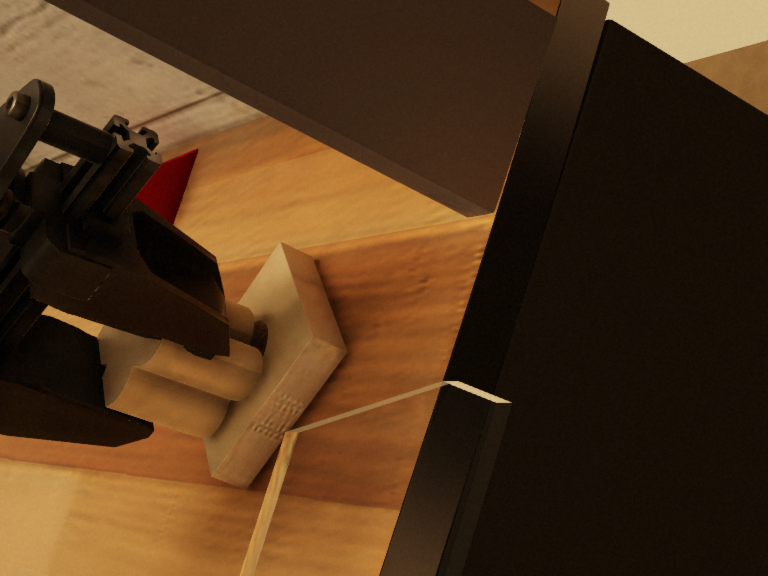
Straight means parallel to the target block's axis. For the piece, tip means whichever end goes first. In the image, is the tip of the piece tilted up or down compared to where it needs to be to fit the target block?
up

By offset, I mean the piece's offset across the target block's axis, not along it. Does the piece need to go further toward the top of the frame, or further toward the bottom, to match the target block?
Further toward the top

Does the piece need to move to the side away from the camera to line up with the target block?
No

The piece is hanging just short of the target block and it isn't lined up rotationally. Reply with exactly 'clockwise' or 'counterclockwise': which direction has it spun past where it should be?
clockwise

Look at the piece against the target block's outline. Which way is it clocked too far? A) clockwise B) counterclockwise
A

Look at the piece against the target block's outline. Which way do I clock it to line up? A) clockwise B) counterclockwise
B

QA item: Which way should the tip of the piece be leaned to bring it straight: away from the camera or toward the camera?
The tip should be leaned 7° toward the camera.
